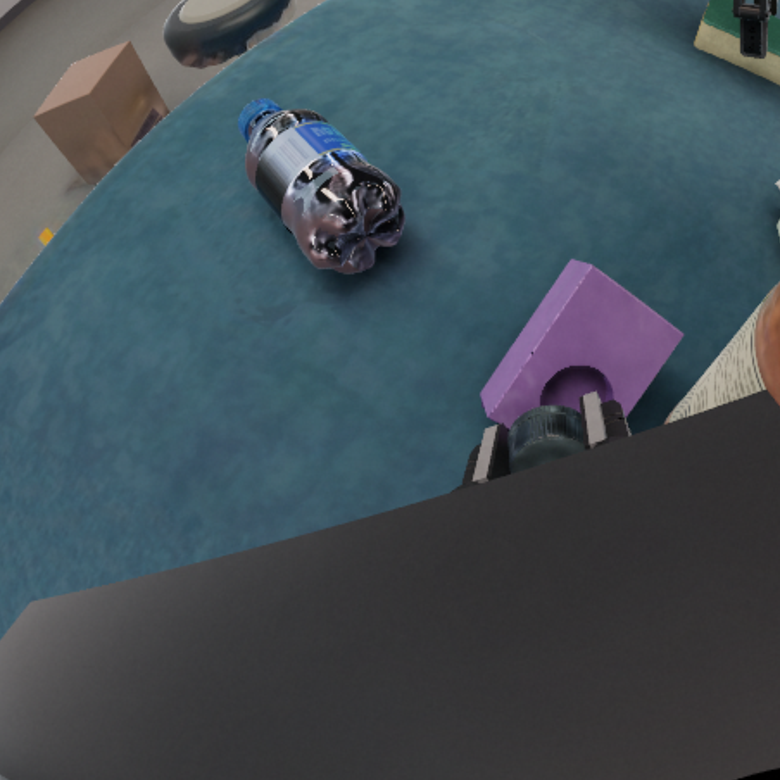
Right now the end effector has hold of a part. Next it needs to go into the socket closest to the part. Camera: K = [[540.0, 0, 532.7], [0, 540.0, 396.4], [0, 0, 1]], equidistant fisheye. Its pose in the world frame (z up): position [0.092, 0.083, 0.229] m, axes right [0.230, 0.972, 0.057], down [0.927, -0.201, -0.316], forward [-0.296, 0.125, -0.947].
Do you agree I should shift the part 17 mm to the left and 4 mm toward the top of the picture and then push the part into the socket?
Not yet. That move goes the wrong way. Tilt the part's rear end 7 degrees to the right and 21 degrees toward the top of the picture, pivoting on its leading end. Move the part 17 mm to the right and 4 mm toward the top of the picture. Then slide it straight in.
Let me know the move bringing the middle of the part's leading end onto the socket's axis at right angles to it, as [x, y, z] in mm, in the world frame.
[-0.9, 17.5, 0.7]
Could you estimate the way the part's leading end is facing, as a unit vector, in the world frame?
[-0.83, 0.17, -0.53]
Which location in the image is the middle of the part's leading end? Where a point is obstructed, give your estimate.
[550, 436]
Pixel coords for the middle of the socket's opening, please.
[577, 402]
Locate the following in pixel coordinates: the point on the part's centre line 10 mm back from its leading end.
[552, 455]
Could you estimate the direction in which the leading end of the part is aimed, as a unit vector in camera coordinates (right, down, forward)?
[-0.05, -0.64, 0.77]
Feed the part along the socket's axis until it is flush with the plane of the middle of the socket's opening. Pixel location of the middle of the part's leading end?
[537, 413]
